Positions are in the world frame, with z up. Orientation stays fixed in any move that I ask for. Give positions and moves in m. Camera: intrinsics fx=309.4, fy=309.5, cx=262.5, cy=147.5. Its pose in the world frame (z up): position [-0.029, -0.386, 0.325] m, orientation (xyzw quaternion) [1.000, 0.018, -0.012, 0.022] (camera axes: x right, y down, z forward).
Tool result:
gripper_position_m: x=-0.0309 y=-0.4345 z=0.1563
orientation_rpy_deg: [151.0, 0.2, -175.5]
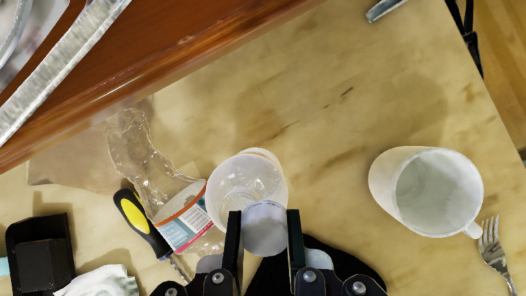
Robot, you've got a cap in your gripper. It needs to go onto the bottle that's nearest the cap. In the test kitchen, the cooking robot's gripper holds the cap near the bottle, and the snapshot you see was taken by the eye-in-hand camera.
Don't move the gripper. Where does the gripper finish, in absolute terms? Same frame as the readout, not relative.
x=-0.0309 y=-0.4345 z=0.1563
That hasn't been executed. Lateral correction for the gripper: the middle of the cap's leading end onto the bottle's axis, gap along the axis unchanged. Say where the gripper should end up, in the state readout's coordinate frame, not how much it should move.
x=-0.0463 y=-0.4355 z=0.1563
